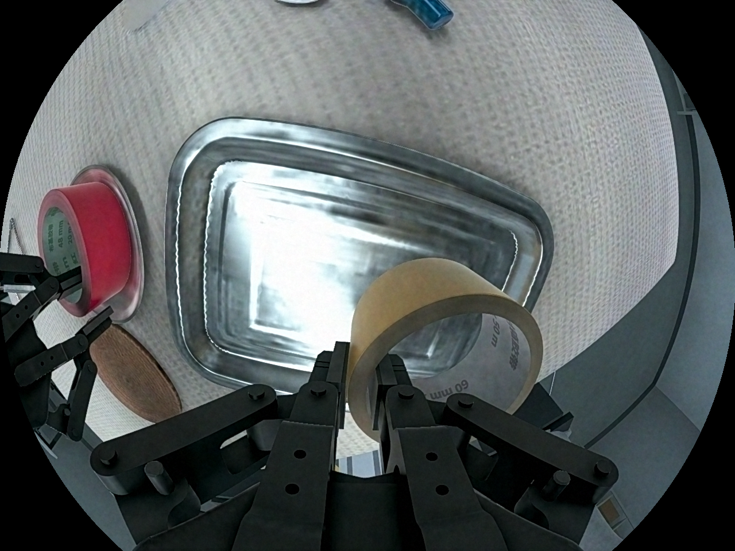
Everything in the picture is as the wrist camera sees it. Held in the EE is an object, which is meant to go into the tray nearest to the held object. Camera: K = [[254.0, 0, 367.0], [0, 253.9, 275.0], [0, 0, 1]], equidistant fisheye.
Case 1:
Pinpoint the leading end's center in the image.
[426, 330]
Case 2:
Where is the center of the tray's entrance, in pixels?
[355, 308]
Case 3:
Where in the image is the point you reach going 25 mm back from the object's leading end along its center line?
[436, 353]
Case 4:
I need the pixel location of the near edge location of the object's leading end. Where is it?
[407, 261]
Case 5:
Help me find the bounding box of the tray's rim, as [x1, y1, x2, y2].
[188, 135, 552, 408]
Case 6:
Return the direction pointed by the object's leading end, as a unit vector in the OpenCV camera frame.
[-0.03, -0.29, 0.96]
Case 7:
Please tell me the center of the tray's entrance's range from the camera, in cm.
15.0 cm
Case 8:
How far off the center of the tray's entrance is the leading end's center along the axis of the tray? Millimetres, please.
7 mm
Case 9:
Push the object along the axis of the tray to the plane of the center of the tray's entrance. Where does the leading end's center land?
[423, 324]
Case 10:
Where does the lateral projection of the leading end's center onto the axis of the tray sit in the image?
[356, 313]
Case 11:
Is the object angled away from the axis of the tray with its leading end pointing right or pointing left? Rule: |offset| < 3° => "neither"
neither
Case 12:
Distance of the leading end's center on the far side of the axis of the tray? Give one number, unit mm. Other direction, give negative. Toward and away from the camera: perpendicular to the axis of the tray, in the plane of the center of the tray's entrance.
26
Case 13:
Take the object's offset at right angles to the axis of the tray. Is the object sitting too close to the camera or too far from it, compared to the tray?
Too far
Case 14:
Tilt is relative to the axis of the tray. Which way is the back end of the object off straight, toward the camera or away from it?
Toward the camera, by 4°.
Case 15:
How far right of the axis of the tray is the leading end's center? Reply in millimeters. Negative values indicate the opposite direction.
36
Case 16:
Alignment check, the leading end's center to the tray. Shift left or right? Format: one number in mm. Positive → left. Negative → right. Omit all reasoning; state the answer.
36
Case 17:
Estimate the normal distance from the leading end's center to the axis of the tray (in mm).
45
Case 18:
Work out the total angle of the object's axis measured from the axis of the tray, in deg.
4
